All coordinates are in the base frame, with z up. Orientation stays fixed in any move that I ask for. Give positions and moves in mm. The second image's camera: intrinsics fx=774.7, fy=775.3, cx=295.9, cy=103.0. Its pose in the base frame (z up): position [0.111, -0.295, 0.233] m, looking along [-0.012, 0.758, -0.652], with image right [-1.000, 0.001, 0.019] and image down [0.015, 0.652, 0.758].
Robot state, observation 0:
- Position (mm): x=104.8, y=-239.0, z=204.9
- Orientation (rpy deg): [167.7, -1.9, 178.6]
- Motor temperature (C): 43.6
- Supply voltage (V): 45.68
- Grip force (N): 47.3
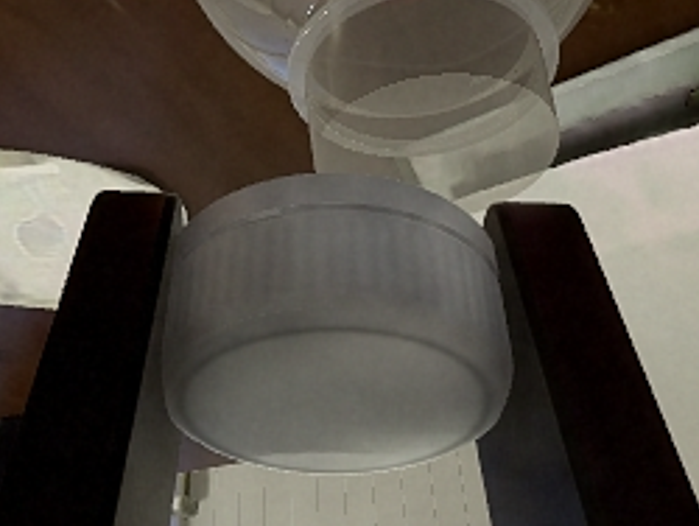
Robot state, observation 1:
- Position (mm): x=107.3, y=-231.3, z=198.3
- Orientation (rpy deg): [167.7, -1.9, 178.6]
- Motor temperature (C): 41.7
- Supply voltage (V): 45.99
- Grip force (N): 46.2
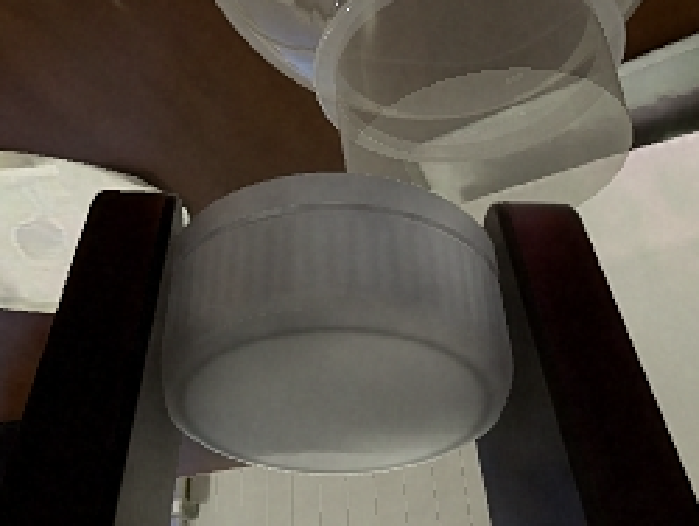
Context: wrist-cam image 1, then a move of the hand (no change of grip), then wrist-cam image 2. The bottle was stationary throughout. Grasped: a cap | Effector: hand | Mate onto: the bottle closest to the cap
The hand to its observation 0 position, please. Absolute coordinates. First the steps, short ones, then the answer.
Now at x=107.3, y=-231.3, z=198.3
Move by x=-2.5, y=-7.7, z=6.6
x: 107.3 - 2.5 = 104.8
y: -231.3 - 7.7 = -239.0
z: 198.3 + 6.6 = 204.9
Answer: x=104.8, y=-239.0, z=204.9
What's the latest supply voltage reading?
45.99 V
